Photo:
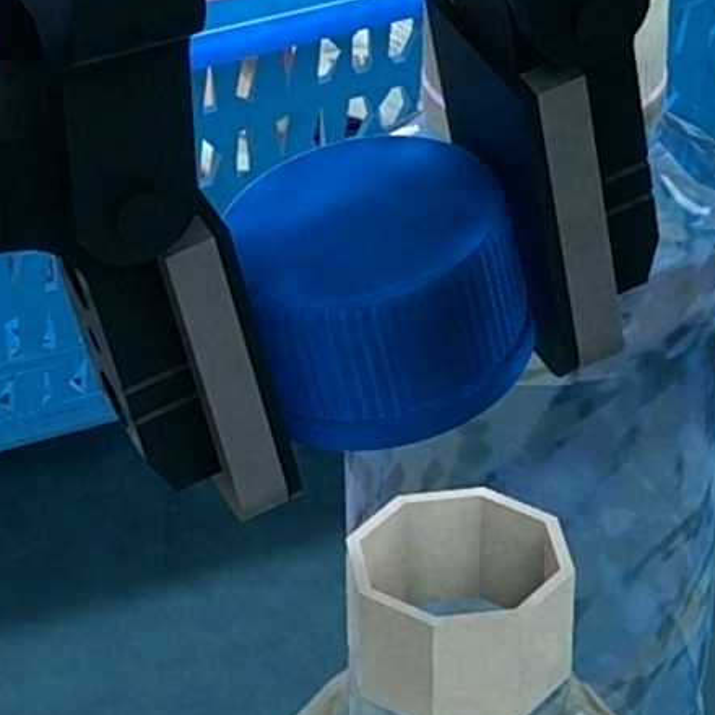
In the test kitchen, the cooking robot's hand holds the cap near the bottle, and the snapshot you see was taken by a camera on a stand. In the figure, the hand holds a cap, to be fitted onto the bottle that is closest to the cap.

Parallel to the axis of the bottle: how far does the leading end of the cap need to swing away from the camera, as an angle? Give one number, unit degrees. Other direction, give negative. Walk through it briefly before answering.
Leading end at [387, 355]
10 mm back along its center line: [369, 278]
If it were straight, that would be at [386, 273]
The difference has a component of 3.7 px nearer to the camera
At about 5.35 px/mm, that's 3.7 / 5.35 = 0.7 mm
Its tail end leans asin(0.7 / 10) = 4° that way, so its leading end points further from the camera
So: -4
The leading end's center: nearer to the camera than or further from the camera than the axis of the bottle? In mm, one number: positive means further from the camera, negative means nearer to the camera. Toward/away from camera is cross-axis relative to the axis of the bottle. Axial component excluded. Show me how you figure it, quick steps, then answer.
Leading end at [387, 355], bottle at [458, 554]
Gap along the axis ≈ 28.8 mm
Pushed straight on, it lands at [389, 576]
Its miss has a component of 21.8 px nearer to the camera
Scale that way ≈ 5.62 px/mm
Offset = 21.8 / 5.62 = 3.9 mm
So: -3.9
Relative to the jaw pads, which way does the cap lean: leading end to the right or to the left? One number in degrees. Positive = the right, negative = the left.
-1
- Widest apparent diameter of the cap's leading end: 299 px
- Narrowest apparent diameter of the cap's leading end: 179 px
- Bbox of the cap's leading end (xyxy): [242, 264, 535, 453]
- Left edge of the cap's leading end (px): [242, 377]
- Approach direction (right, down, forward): [0.06, 0.79, 0.61]
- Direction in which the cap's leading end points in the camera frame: [0.25, 0.73, 0.63]
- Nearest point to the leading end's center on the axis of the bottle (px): [460, 334]
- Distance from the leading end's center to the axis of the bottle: 8.5 mm
